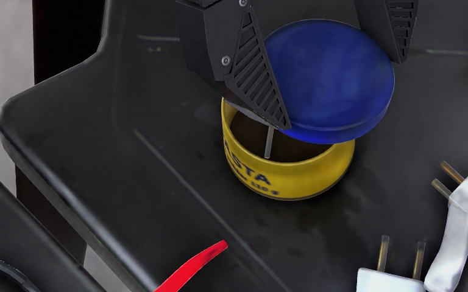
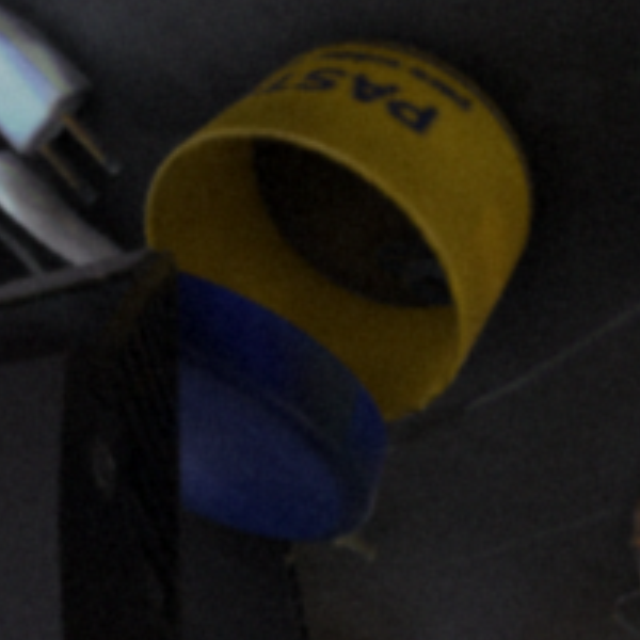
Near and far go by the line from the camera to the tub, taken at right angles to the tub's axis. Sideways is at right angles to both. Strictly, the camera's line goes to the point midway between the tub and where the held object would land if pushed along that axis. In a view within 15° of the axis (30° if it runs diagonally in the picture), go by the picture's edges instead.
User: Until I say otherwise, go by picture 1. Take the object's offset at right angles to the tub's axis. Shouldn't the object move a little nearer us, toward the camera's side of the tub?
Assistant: Yes
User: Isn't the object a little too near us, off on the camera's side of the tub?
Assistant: No
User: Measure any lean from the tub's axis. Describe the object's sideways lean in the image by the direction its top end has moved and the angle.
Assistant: Right, 4.4°
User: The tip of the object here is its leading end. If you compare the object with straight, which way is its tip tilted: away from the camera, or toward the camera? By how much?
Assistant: Toward the camera, 9.6 degrees
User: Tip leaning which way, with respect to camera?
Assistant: Toward the camera.
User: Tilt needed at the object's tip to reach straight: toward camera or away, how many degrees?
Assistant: Away, 9.6°
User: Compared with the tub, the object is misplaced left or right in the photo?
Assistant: Right
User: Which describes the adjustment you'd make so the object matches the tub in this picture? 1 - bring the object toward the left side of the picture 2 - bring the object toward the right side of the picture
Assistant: 1
